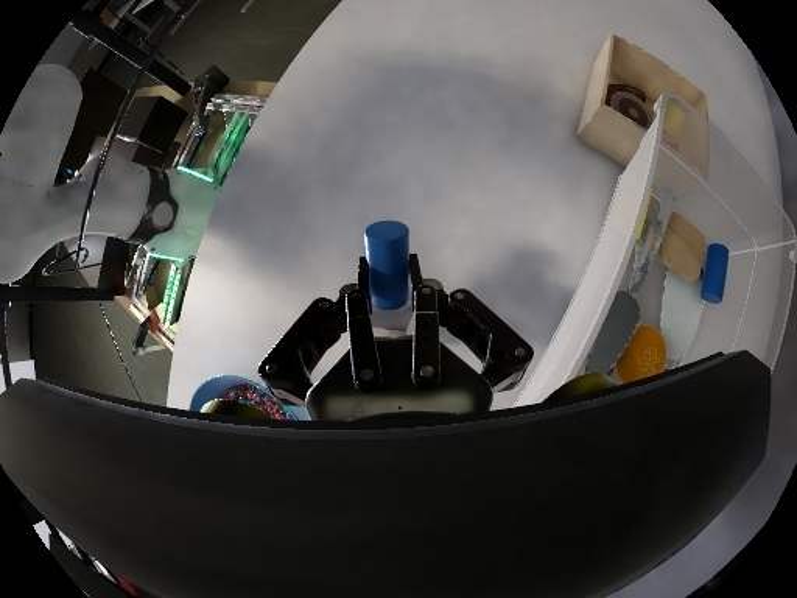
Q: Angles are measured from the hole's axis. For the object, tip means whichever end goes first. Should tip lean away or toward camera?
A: toward
